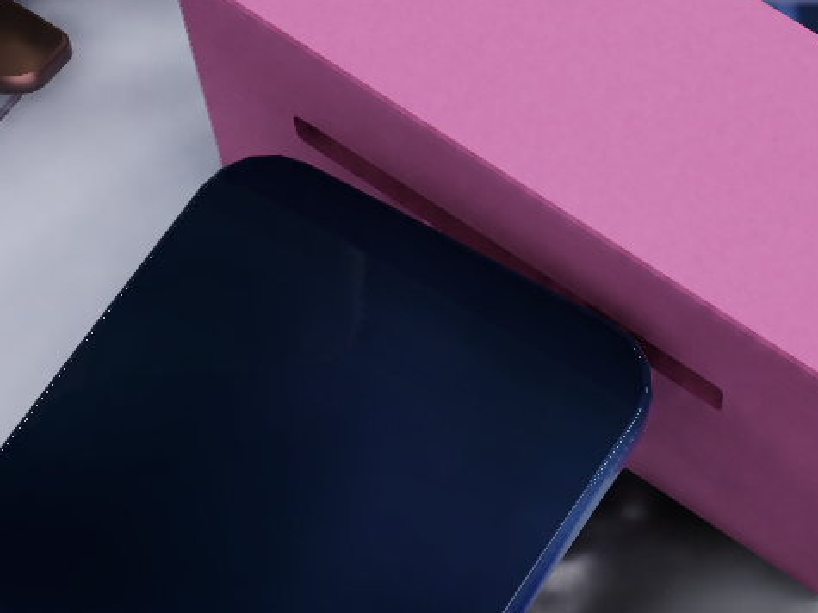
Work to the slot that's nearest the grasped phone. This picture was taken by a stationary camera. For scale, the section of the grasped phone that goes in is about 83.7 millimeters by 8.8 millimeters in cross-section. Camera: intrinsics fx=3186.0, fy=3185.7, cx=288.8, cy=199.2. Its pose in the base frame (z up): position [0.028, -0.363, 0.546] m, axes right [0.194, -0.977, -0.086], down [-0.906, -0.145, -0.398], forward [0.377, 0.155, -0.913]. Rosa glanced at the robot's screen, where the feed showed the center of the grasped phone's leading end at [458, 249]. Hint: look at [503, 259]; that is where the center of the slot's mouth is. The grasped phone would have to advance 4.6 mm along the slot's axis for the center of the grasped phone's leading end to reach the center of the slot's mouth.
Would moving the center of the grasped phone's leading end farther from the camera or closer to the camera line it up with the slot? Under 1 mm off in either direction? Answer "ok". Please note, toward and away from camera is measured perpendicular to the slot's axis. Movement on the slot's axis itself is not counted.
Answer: Farther

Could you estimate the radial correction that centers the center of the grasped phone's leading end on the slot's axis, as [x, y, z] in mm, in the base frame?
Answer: [-2.4, -4.9, -5.8]

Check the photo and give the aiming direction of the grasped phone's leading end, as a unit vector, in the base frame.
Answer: [0.92, -0.37, -0.11]

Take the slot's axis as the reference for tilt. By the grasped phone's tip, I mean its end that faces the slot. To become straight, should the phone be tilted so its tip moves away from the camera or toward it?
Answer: It should be tilted so its tip moves toward the camera.

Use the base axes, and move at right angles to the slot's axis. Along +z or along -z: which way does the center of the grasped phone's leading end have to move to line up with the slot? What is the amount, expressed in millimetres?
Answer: 5.8 mm -z

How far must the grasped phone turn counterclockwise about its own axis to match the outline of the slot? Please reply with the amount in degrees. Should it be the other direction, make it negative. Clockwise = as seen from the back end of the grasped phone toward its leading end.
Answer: -4

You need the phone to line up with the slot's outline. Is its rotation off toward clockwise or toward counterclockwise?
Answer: It's off toward counterclockwise.

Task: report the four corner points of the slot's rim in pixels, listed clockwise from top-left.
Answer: [292, 111], [723, 390], [721, 412], [298, 137]

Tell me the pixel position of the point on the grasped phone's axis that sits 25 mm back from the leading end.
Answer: [375, 366]

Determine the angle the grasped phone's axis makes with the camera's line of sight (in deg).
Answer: 66

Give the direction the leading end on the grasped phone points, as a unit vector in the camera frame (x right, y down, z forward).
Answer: [0.55, -0.74, 0.39]

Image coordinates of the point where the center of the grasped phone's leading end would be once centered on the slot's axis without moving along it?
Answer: [487, 280]

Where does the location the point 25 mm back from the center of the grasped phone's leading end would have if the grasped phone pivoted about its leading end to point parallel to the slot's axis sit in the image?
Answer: [367, 368]

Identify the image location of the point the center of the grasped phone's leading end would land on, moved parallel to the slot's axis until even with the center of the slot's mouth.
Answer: [475, 228]

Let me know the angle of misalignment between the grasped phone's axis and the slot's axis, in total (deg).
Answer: 7
